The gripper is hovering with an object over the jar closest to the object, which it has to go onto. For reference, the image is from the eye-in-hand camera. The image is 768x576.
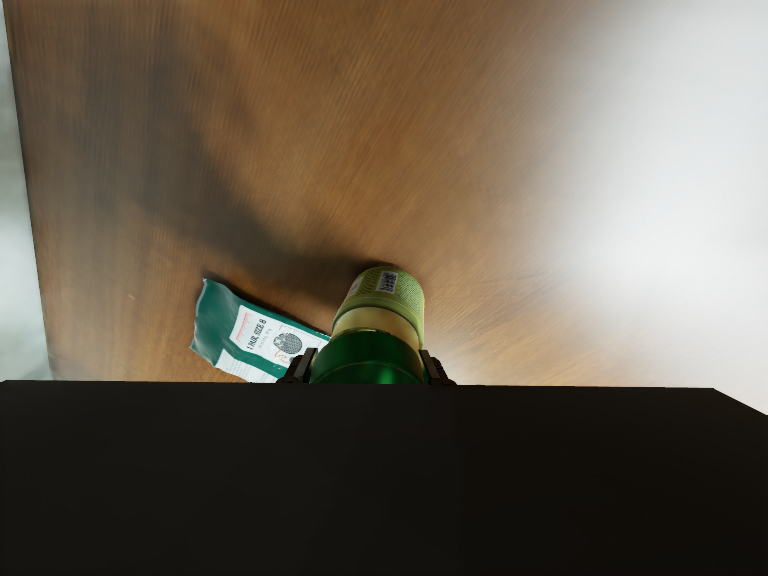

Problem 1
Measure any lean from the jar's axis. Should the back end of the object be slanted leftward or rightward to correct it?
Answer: It should be slanted leftward.
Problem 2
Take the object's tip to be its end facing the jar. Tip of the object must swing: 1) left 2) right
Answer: 2
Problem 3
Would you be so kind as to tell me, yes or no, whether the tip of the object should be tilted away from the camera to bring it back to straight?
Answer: No
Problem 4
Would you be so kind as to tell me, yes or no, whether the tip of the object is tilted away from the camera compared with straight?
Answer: Yes
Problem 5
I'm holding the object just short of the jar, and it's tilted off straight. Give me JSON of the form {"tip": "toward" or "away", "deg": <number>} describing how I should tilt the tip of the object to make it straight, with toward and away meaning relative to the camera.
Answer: {"tip": "toward", "deg": 6}
